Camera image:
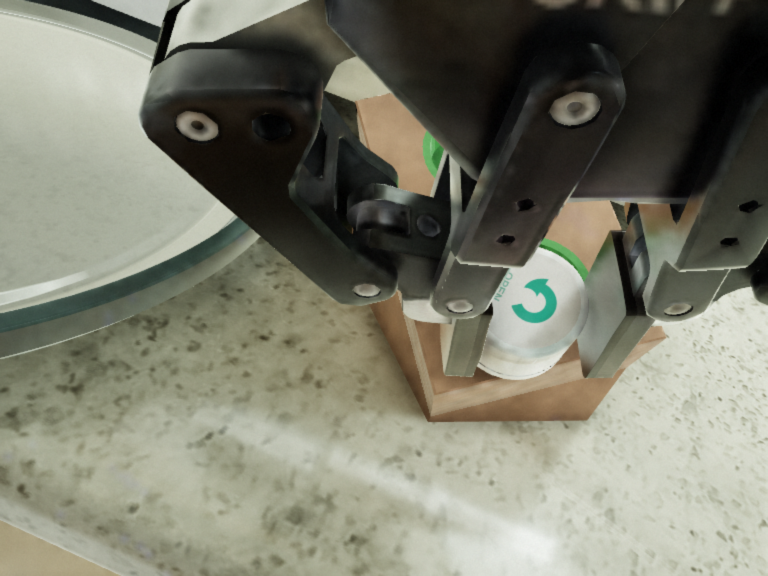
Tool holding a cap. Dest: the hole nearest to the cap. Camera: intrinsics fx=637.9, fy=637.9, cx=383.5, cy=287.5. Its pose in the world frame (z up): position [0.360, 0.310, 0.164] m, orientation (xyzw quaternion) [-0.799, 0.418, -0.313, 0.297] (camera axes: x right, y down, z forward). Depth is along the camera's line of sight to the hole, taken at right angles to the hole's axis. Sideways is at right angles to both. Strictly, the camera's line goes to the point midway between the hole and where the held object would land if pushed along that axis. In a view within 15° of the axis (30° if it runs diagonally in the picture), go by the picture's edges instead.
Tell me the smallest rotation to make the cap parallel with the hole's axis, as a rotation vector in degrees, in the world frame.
[-1, -1, 0]

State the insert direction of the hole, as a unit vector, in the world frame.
[0.55, 0.00, -0.84]

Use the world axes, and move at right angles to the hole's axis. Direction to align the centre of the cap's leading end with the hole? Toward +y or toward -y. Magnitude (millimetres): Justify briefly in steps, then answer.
Move to the right ≈ 0.1 mm, along [0.03, -1.00, 0.02]
Move away from the viewer ≈ 14.5 mm, along [0.84, 0.04, 0.55]
y: 0.1 × -1.0 + 14.5 × 0.04 = 0.5 mm
Answer: +y, 0.5 mm

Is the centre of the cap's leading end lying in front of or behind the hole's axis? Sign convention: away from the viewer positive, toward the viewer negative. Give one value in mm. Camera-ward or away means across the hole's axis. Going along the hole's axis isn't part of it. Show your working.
Leading end at (511, 326), hole at (529, 291)
Gap along the axis ≈ 6.2 mm
Pushed straight in, it lands at (508, 332)
Its miss has a component of 46.7 px toward the viewer
Scale that way ≈ 3.23 px/mm
Offset = 46.7 / 3.23 = 14.5 mm
Answer: -14.5

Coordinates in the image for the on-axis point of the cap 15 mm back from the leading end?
(521, 308)

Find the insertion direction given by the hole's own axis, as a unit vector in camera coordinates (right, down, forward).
[0.04, 0.35, 0.94]

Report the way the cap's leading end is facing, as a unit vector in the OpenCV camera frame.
[0.02, 0.36, 0.93]

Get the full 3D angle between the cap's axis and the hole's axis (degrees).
1°
